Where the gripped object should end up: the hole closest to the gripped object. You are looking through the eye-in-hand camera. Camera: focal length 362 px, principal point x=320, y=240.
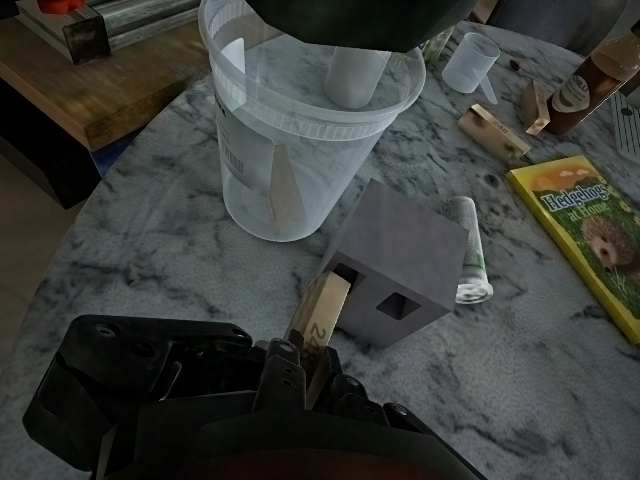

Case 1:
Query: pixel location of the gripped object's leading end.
x=329, y=281
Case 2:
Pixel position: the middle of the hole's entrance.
x=344, y=279
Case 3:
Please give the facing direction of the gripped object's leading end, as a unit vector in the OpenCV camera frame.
[0.39, -0.79, 0.48]
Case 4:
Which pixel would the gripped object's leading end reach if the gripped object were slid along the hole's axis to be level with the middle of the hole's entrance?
x=333, y=273
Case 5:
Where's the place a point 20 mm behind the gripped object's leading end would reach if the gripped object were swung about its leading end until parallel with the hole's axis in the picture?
x=315, y=312
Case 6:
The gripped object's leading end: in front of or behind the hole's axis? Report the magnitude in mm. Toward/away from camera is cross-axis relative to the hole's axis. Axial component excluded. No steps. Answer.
0.5 mm in front
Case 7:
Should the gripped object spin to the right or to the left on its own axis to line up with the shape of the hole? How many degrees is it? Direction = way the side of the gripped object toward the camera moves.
15° left
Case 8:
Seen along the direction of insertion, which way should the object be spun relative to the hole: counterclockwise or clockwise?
It should be spun counterclockwise.
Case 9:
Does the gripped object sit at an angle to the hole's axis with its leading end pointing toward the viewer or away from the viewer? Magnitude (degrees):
6° toward
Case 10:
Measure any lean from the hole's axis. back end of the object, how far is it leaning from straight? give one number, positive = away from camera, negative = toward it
+6°
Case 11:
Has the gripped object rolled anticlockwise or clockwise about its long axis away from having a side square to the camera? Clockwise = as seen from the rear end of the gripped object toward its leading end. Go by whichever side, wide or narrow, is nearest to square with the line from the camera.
clockwise
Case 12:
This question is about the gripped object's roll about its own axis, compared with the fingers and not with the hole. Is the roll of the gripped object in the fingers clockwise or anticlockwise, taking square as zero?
clockwise
